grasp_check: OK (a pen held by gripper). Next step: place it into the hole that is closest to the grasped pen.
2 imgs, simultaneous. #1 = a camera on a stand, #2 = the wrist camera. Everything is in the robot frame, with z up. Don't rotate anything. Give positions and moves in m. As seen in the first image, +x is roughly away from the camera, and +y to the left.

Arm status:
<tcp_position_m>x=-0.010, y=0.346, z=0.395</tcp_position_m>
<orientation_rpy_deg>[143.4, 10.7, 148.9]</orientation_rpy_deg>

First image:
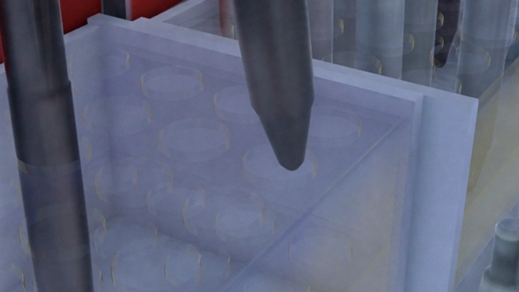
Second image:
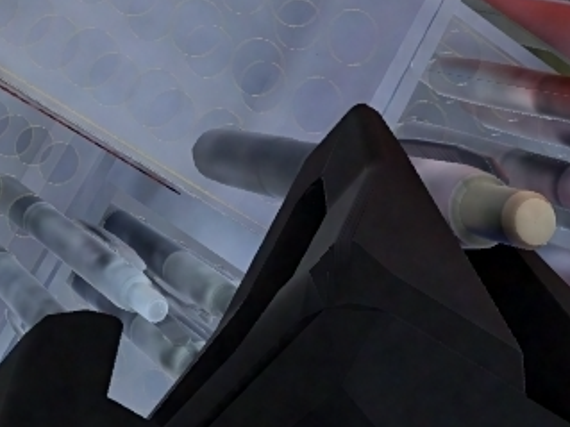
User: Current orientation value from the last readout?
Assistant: [143.4, 10.7, 148.9]
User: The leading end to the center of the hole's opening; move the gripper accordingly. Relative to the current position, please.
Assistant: x=0.005, y=0.002, z=-0.002
